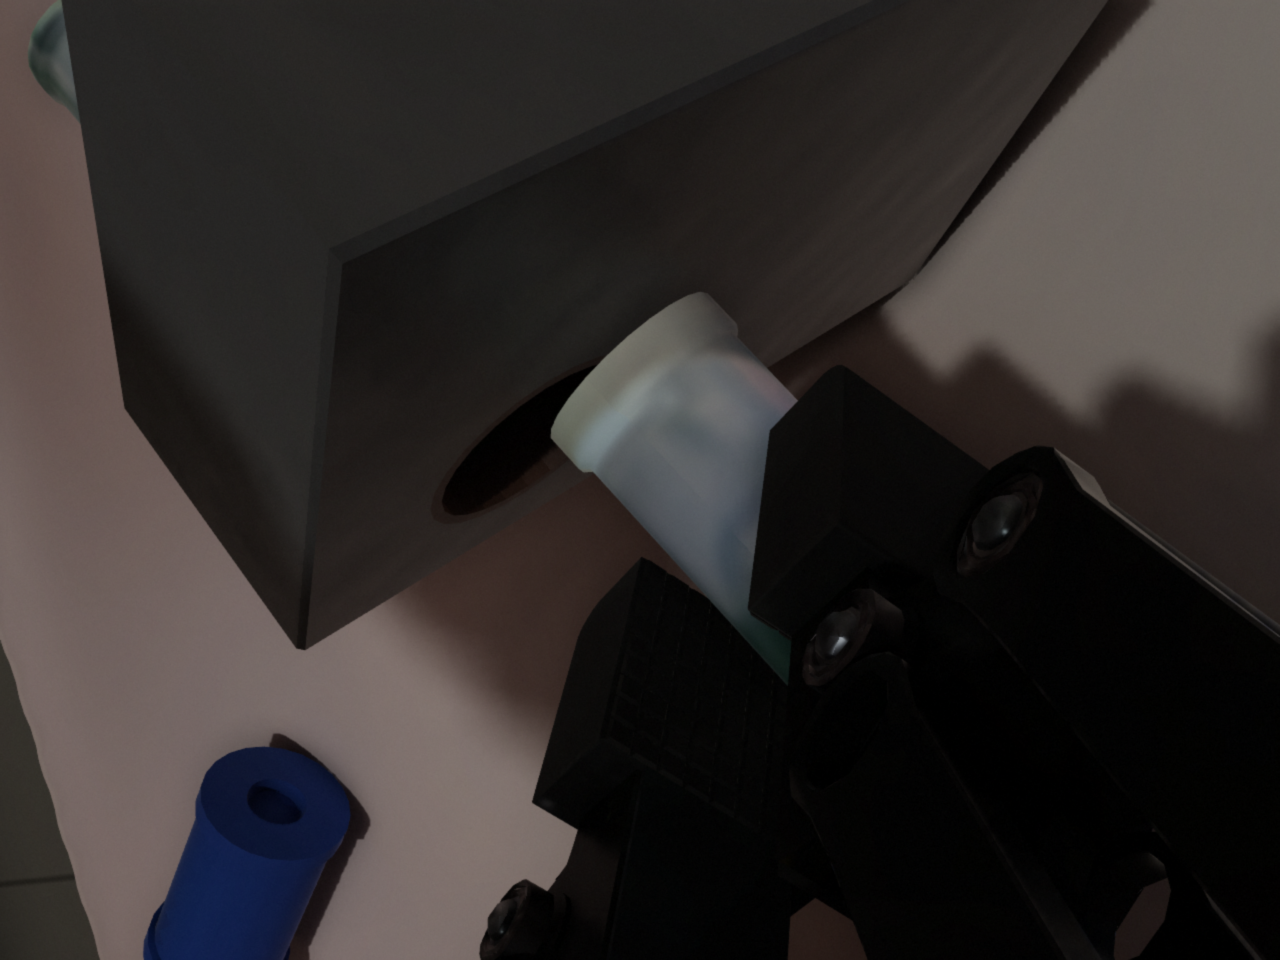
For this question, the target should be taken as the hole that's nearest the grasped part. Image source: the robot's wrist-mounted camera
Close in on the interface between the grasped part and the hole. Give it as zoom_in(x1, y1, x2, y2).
zoom_in(360, 0, 1080, 720)
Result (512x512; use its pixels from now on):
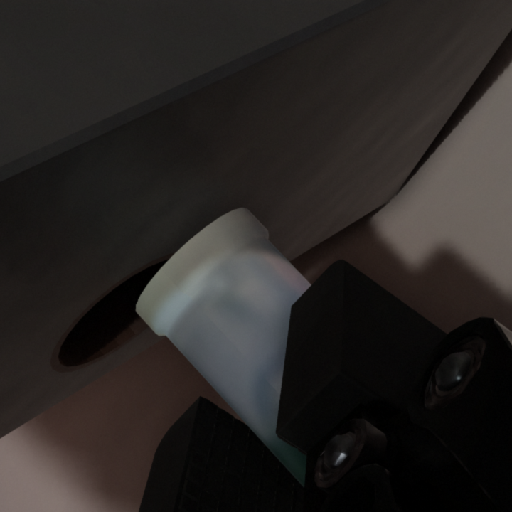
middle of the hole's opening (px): (125, 313)
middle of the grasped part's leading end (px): (192, 261)
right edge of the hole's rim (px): (188, 262)
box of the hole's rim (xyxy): [58, 257, 189, 366]
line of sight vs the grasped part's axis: 77°
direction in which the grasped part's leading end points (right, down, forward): [-0.67, -0.73, 0.16]
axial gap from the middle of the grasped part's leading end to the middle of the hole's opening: 2.8 mm
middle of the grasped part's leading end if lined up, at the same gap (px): (141, 333)
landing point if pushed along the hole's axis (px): (175, 241)

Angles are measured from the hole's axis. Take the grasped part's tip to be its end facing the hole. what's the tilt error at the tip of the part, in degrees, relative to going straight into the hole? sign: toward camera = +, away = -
+4°

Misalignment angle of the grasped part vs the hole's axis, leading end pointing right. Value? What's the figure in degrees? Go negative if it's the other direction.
-3

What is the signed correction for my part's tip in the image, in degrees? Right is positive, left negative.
3°

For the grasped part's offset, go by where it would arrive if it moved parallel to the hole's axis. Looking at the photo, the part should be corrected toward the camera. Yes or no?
No

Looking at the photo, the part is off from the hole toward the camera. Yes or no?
Yes

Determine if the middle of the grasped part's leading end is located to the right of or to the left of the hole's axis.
right

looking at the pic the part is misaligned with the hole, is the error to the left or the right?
to the right
